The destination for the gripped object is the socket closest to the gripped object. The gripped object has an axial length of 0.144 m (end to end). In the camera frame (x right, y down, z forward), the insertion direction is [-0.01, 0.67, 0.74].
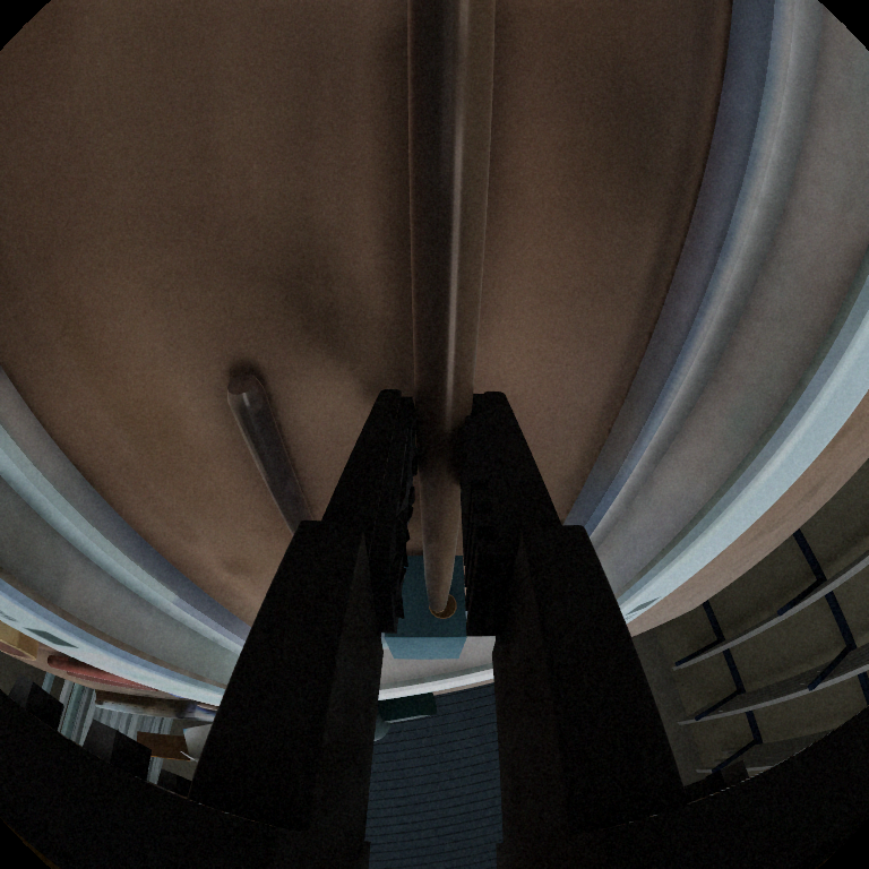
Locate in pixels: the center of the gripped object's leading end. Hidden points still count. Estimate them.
(437, 605)
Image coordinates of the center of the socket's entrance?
(442, 605)
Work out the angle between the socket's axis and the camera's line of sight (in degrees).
18°
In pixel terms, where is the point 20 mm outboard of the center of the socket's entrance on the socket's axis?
(444, 585)
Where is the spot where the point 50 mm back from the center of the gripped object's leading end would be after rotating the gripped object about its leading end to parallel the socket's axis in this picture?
(442, 532)
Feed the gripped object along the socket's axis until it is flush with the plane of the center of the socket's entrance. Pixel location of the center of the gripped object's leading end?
(437, 613)
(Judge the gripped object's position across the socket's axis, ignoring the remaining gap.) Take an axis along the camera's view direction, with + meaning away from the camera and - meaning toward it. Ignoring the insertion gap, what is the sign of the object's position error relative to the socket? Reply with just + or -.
-
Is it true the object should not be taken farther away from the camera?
No
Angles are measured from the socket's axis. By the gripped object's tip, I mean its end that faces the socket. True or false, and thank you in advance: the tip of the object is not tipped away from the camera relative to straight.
True
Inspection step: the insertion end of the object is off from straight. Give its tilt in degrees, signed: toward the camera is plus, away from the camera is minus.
5°
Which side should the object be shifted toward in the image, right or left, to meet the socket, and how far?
Right, 1.6 mm
